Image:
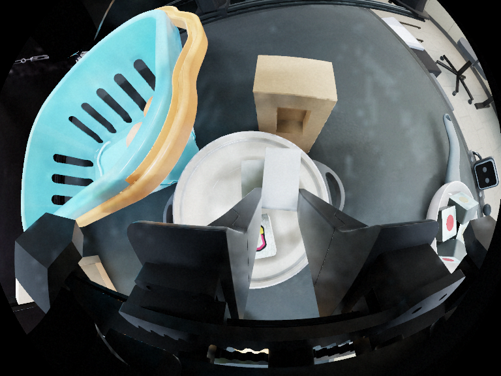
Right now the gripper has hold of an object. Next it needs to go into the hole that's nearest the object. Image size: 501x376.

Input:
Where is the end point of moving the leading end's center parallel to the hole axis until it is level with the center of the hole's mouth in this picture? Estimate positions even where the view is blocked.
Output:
(286, 122)
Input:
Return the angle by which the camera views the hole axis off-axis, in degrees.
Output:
61 degrees
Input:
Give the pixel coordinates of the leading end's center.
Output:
(284, 154)
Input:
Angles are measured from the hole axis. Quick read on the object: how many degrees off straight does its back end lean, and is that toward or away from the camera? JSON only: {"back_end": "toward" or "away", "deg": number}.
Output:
{"back_end": "away", "deg": 6}
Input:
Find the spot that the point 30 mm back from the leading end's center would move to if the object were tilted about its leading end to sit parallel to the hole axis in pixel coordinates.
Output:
(280, 198)
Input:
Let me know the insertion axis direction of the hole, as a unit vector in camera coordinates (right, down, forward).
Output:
[0.11, -0.98, 0.13]
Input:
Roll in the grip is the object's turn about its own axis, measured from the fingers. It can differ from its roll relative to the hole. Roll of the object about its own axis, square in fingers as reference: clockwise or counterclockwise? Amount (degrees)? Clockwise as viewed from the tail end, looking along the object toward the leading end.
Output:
counterclockwise, 9 degrees
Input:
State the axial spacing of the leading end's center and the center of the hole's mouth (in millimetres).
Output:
25.0 mm
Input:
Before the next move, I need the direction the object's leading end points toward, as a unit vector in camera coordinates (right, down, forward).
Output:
[0.09, -1.00, 0.03]
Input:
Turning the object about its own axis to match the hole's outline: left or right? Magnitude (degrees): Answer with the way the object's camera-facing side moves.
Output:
right, 6 degrees
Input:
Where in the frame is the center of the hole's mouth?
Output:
(291, 122)
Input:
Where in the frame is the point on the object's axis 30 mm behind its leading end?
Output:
(281, 198)
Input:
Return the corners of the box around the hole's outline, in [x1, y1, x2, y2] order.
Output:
[275, 107, 312, 134]
